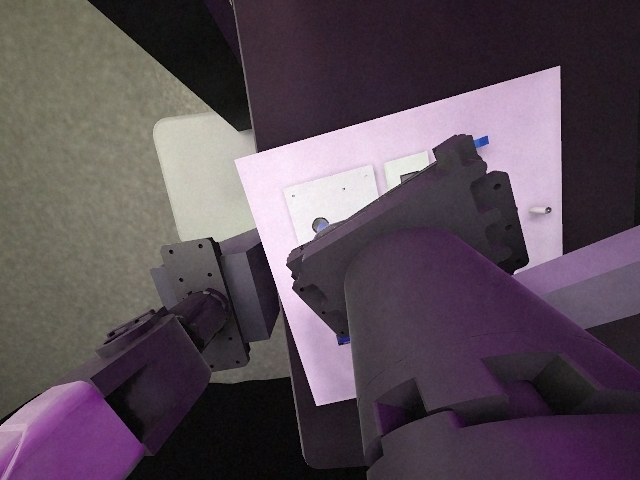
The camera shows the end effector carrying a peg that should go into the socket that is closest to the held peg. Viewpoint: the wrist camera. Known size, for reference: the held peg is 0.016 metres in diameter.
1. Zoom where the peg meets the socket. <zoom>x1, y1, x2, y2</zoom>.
<zoom>270, 170, 370, 270</zoom>
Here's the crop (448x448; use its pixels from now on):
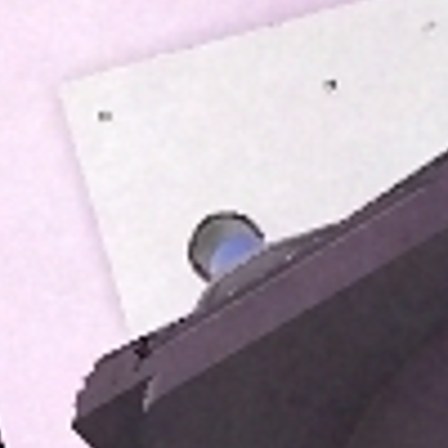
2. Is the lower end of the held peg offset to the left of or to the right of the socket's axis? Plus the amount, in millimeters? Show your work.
Leading end at (242, 264), socket at (226, 250)
Gap along the axis ≈ 24.5 mm
Pushed straight in, it lands at (240, 252)
Its miss has a component of 14.2 px to the right
Scale that way ≈ 3.58 px/mm
Offset = 14.2 / 3.58 = 4.0 mm
Answer: 4.0 mm right
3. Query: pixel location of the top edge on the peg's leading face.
(243, 233)
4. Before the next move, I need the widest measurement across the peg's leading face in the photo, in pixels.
64
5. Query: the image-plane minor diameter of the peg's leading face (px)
60
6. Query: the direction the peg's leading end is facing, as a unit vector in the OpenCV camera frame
[-0.13, -0.36, 0.93]
